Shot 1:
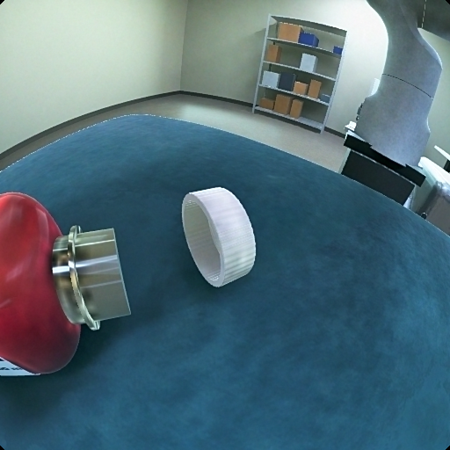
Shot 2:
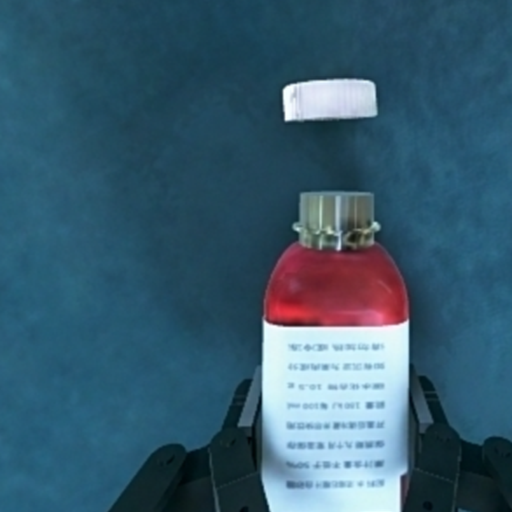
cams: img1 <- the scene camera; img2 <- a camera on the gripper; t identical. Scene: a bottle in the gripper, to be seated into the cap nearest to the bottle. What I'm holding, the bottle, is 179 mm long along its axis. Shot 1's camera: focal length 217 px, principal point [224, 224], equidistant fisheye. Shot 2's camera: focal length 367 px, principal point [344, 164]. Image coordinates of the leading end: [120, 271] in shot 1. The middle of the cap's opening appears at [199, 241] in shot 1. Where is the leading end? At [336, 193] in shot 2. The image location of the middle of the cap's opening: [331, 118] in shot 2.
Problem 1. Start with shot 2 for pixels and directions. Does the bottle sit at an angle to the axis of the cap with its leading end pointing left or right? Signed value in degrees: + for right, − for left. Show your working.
Leading end at [336, 193]
50 mm back along its center line: [336, 305]
If it were straight, that would be at [343, 299]
The difference has a component of 7.5 px left
At about 2.2 px/mm, that's 7.5 / 2.2 = 3.4 mm
Its back end leans asin(3.4 / 50) = 4° that way, so its leading end points right
=> 4

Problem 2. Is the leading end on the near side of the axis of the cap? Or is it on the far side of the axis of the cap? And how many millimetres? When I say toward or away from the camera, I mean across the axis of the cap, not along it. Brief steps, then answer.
Shot 2: leading end at [336, 193], cap at [331, 118]
Shot 1: leading end at [120, 271], cap at [199, 241]
Let g be the gap along the axis, d the offset away from shot 2's camera, and s the offset to the right in shot 2
s ≈ 0.5 mm
In shot 2 it looks 33.6 mm out along the axis: 1.0 g + 0.03 d = 33.6
In shot 1 it looks 1.6 mm across the axis (down is positive): 0.63 d + 0.78 s = 1.6
Solving: g = 33.5 mm, d = 1.9 mm
=> Far side, 1.9 mm

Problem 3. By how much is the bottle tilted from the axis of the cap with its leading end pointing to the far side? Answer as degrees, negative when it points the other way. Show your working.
Leading end at [336, 193]
50 mm back along its center line: [336, 305]
If it were straight, that would be at [343, 299]
The difference has a component of 5.9 px to the near side
At about 1.04 px/mm, that's 5.9 / 1.04 = 5.7 mm
Its back end leans asin(5.7 / 50) = 7° that way, so its leading end points to the far side
=> 7
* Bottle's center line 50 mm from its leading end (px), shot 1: [8, 289]
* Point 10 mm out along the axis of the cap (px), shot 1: [176, 249]
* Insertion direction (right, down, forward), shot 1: [0.86, -0.27, 0.44]
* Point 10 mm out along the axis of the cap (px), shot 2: [332, 141]
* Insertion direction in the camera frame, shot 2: [-0.06, -0.99, -0.10]
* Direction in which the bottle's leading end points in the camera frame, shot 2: [0.01, -1.00, 0.02]
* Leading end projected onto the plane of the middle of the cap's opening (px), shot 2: [332, 118]
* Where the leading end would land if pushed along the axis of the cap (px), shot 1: [200, 245]

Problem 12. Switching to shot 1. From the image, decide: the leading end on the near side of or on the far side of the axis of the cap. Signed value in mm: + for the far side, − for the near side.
1.3
